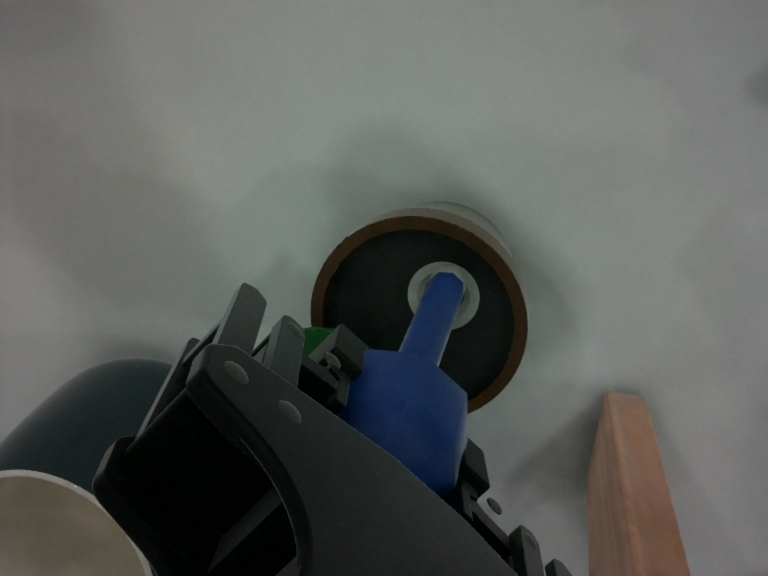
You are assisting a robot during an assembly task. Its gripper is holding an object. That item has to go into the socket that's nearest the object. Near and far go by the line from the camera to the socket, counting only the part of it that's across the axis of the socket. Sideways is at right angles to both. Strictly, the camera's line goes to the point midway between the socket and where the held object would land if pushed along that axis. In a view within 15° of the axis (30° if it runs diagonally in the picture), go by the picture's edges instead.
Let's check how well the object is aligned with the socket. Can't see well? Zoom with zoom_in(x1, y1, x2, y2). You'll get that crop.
zoom_in(370, 220, 520, 370)
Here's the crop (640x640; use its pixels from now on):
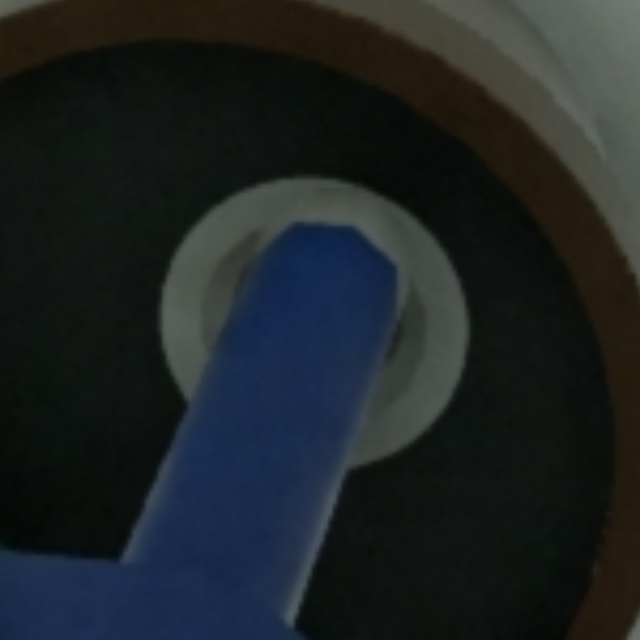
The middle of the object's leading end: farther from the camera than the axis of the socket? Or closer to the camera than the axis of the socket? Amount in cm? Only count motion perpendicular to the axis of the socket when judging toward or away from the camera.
Closer, 0.7 cm
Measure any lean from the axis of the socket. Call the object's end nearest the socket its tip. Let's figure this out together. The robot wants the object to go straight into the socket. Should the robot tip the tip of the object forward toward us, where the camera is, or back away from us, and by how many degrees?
Back away from us, 11 degrees.
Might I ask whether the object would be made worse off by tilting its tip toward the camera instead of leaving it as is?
Yes
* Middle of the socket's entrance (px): (312, 326)
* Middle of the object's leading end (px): (344, 240)
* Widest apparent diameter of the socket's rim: 213 px
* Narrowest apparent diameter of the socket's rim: 197 px
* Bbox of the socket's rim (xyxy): [208, 225, 417, 424]
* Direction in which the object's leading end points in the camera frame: [0.25, -0.48, 0.84]
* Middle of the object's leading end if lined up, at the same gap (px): (309, 332)
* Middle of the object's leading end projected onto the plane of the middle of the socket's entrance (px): (346, 234)
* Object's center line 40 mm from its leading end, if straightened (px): (254, 445)
